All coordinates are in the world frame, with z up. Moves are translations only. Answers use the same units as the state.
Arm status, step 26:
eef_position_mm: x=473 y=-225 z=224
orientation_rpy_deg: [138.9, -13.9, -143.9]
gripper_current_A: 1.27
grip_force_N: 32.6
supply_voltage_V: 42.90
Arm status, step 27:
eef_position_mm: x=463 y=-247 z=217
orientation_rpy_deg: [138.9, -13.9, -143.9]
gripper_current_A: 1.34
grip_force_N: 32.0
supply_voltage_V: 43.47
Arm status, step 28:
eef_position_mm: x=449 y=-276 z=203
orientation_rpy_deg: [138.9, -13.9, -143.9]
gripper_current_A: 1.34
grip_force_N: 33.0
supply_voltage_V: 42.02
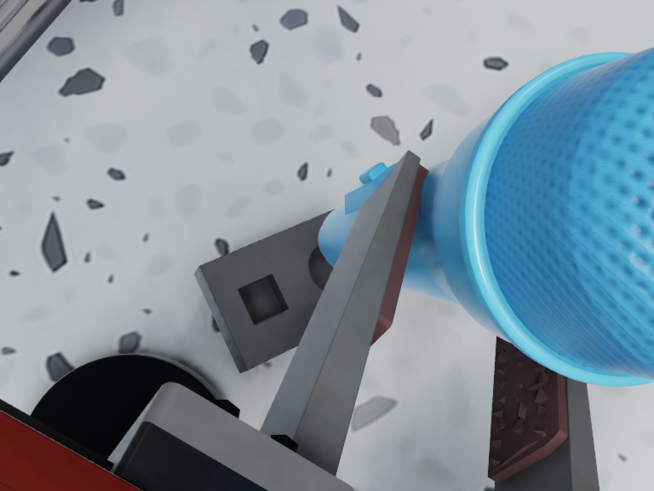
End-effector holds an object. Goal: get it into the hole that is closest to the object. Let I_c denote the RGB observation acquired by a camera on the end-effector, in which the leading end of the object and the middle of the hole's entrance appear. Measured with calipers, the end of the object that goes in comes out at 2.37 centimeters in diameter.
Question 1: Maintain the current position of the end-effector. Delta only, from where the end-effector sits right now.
x=0 y=0 z=0
